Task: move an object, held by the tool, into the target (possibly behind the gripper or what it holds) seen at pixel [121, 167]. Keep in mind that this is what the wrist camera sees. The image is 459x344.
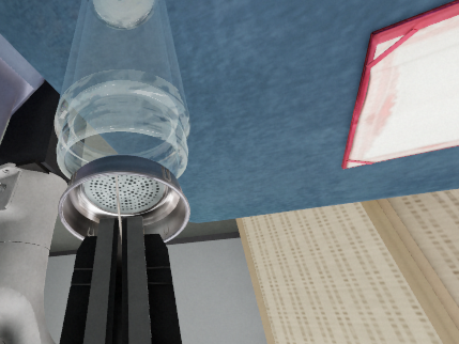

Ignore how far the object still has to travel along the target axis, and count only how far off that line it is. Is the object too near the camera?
No
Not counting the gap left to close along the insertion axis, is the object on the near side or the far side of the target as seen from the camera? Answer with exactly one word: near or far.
far
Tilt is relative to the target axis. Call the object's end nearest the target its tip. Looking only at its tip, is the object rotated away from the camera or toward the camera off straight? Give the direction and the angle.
Away from the camera, 15°
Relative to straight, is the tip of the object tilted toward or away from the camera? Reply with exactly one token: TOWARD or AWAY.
AWAY
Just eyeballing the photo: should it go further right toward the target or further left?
It should go further left.
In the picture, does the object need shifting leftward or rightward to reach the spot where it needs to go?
It needs shifting leftward.
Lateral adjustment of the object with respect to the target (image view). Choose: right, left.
Left
